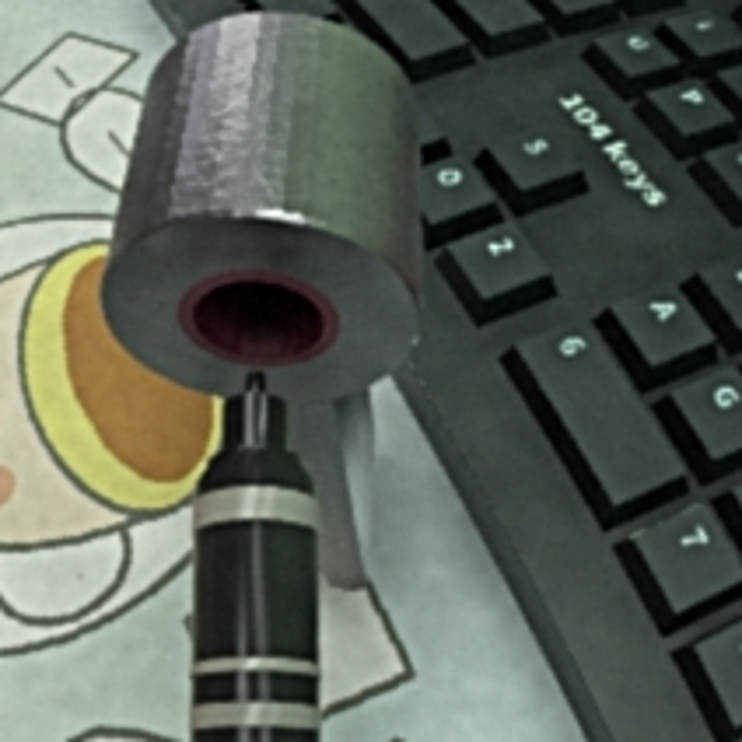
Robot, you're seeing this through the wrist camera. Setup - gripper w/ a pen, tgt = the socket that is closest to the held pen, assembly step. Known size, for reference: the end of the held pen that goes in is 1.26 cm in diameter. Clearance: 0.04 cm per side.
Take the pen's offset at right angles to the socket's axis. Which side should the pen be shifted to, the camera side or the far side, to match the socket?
The camera side, 4.8 mm.
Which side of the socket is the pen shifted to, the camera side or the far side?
The far side, 4.8 mm.
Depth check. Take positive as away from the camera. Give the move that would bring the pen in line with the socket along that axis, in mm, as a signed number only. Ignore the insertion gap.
-4.8
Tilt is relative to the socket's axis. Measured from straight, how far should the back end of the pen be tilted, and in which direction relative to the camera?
7°, toward the camera
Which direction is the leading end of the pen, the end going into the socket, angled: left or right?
left
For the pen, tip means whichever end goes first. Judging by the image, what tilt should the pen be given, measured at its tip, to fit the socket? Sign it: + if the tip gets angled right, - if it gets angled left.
6°
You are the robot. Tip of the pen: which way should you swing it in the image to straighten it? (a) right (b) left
a
